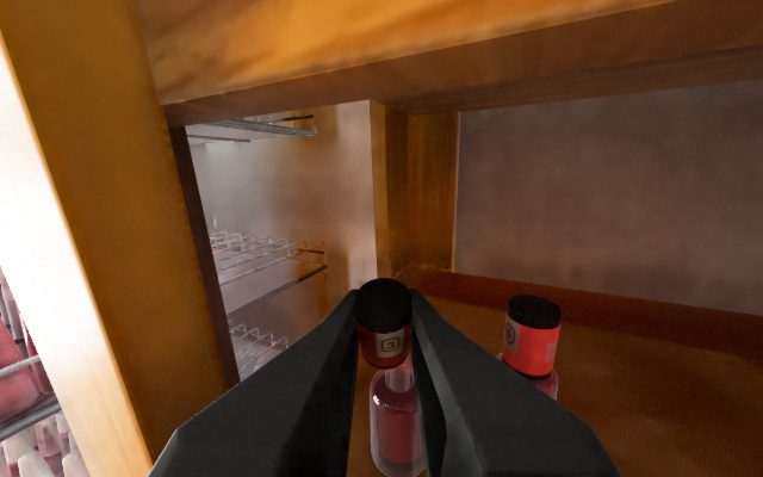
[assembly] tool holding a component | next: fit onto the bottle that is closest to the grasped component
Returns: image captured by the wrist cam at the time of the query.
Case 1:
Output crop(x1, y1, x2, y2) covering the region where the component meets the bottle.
crop(300, 230, 470, 400)
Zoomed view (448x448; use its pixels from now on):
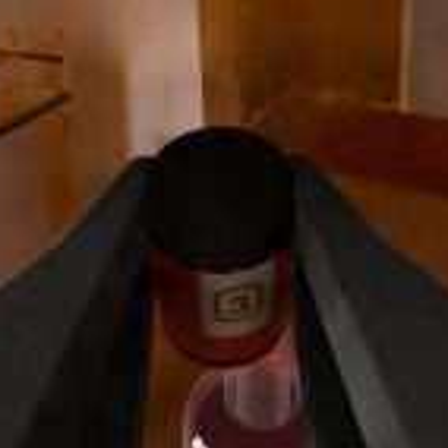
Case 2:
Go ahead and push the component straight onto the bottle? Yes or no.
No. Swing the component's back end 23 degrees away from the viewer, pivoting on its lower end. Move the component 6.2 mm to the right. Then guide it straight on.
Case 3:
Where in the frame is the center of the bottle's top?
[261, 343]
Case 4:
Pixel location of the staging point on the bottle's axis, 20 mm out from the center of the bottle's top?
[260, 239]
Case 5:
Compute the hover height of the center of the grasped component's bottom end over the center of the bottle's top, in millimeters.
8.1
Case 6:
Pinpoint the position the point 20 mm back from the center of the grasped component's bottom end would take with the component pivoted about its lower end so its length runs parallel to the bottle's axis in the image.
[220, 196]
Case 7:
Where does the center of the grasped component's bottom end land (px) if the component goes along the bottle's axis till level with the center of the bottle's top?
[225, 345]
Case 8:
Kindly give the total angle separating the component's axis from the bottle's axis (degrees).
23
